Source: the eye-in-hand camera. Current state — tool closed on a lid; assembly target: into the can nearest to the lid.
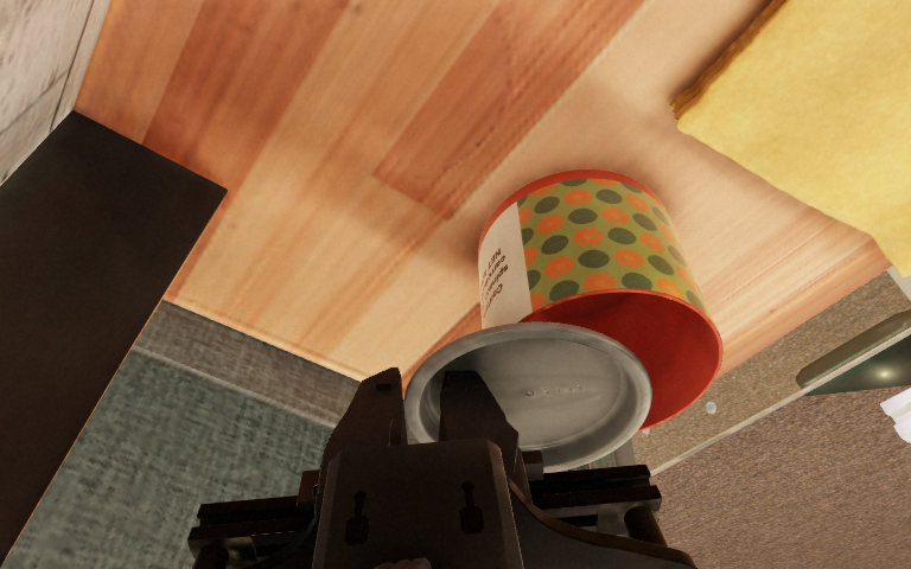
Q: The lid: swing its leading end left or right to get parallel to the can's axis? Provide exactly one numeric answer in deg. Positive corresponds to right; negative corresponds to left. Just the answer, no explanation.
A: 0
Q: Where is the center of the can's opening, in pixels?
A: (602,374)
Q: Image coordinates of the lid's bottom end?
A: (524,391)
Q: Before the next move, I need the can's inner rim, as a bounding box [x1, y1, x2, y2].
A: [490, 292, 717, 437]
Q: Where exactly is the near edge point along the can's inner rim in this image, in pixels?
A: (593,294)
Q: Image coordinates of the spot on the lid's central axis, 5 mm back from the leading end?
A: (526,406)
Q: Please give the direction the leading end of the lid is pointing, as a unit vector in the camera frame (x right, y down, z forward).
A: [0.00, -0.68, 0.73]
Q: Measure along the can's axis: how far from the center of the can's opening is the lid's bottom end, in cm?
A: 0.10 cm
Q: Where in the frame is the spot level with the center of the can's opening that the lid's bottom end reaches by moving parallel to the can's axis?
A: (524,388)
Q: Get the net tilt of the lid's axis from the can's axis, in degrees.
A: 1°
